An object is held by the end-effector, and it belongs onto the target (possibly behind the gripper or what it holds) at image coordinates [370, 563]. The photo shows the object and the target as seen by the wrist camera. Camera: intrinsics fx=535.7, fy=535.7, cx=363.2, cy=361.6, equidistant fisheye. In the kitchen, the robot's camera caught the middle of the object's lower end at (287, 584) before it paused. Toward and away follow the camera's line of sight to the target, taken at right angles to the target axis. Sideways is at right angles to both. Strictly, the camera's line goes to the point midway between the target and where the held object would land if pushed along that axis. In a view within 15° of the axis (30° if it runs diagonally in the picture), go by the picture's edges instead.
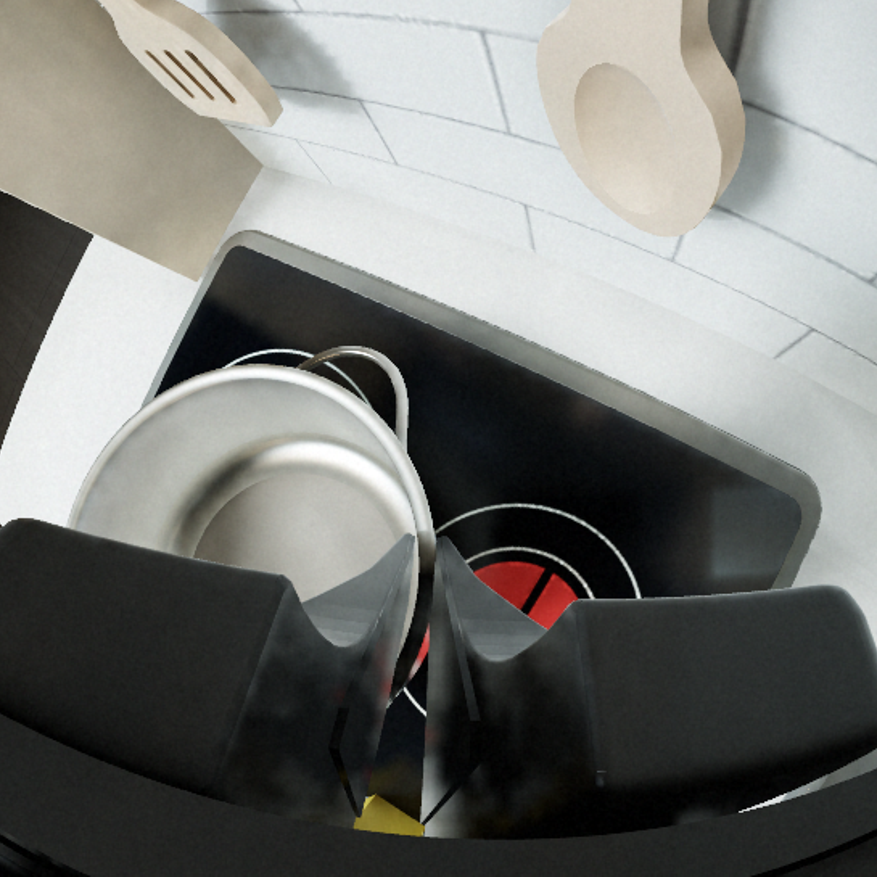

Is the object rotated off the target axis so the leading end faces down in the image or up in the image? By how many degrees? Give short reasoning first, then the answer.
Leading end at (287, 584)
50 mm back along its center line: (212, 562)
If it were straight, that would be at (196, 607)
The difference has a component of 39.8 px up in the image
At about 3.59 px/mm, that's 39.8 / 3.59 = 11.1 mm
Its tail end leans asin(11.1 / 50) = 13° that way, so its leading end points down in the image
Answer: 13° down

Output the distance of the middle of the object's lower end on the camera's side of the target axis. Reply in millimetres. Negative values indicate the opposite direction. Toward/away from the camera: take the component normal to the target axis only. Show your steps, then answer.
Leading end at (287, 584), target at (370, 563)
Gap along the axis ≈ 19.0 mm
Pushed straight on, it lands at (312, 577)
Its miss has a component of 59.9 px away from the camera
Scale that way ≈ 2.39 px/mm
Offset = 59.9 / 2.39 = 25.1 mm
Answer: -25.1

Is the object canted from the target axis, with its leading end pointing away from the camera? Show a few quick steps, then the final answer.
Leading end at (287, 584)
50 mm back along its center line: (212, 562)
If it were straight, that would be at (196, 607)
The difference has a component of 22.7 px towards the camera
At about 2.72 px/mm, that's 22.7 / 2.72 = 8.3 mm
Its tail end leans asin(8.3 / 50) = 10° that way, so its leading end points away from the camera
Answer: Yes

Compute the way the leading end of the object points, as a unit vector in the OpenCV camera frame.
[0.29, 0.48, 0.83]

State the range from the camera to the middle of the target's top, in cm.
20.1 cm

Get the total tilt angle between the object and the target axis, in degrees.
16
